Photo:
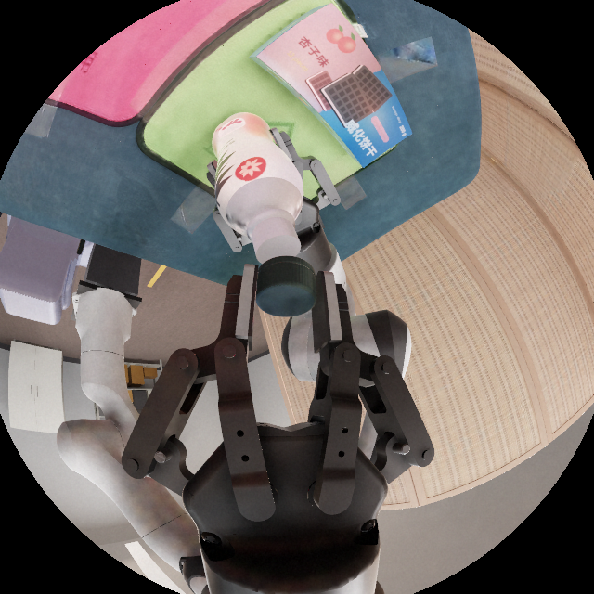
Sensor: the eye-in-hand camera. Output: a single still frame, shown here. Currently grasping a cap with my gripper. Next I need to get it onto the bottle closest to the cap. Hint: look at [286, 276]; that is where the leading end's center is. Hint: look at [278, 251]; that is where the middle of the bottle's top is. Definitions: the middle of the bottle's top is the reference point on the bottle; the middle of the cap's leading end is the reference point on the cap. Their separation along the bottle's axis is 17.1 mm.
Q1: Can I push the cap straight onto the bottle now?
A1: No. Swing the cap's rear end 13° to the right and 11° away from the viewer, pivoting on its leading end. Then push it straight on.
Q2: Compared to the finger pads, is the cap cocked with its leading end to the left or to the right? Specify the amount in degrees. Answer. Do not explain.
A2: 0°
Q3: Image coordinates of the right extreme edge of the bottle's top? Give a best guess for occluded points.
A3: [301, 244]
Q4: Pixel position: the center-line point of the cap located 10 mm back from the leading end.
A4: [286, 290]
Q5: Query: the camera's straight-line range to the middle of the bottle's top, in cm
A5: 12.9 cm
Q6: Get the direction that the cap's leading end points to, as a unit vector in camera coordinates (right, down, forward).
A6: [-0.04, -0.82, 0.57]
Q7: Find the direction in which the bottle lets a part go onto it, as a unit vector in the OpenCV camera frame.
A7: [-0.29, -0.86, 0.41]
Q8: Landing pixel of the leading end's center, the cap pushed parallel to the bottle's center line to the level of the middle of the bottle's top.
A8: [278, 252]
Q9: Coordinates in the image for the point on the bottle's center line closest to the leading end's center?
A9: [286, 275]
